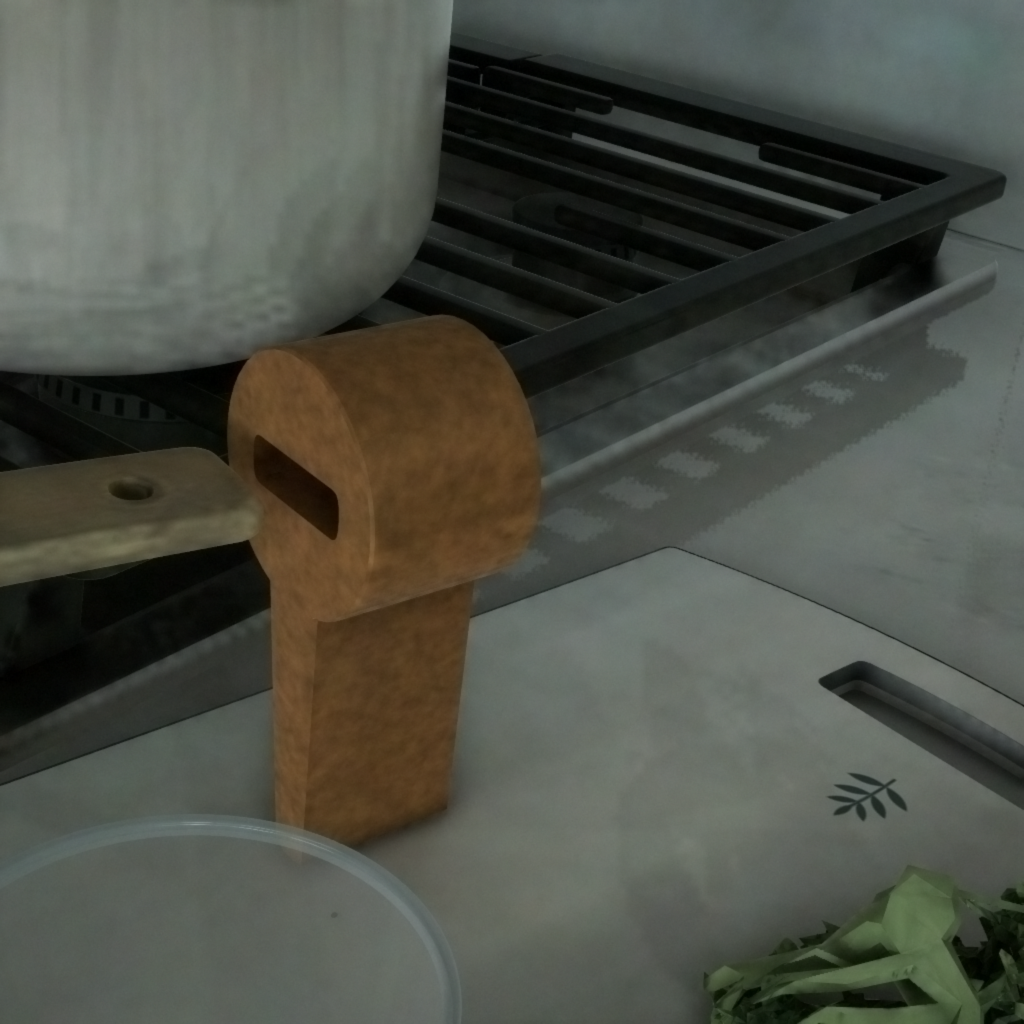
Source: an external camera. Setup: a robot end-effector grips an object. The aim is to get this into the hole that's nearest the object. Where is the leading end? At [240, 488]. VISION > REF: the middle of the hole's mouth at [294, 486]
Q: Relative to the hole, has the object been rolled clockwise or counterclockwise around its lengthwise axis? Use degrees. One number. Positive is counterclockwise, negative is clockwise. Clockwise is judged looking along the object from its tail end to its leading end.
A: -3
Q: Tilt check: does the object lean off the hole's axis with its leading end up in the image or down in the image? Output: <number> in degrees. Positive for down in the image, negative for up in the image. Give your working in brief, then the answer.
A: Leading end at [240, 488]
30 mm back along its center line: [73, 516]
If it were straight, that would be at [76, 528]
The difference has a component of 12.4 px up in the image
At about 6.18 px/mm, that's 12.4 / 6.18 = 2.0 mm
Its tail end leans asin(2.0 / 30) = 4° that way, so its leading end points down in the image
Final answer: 4
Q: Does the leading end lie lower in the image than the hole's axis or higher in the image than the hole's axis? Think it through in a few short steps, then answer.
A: Leading end at [240, 488], hole at [294, 486]
Gap along the axis ≈ 10.2 mm
Pushed straight in, it lands at [292, 476]
Its miss has a component of 10.4 px up in the image
Scale that way ≈ 5.7 px/mm
Offset = 10.4 / 5.7 = 1.8 mm
Final answer: higher
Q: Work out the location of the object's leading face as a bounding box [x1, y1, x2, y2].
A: [212, 449, 270, 528]
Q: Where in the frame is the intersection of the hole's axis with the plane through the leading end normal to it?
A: [243, 498]
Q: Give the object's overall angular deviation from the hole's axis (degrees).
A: 4°
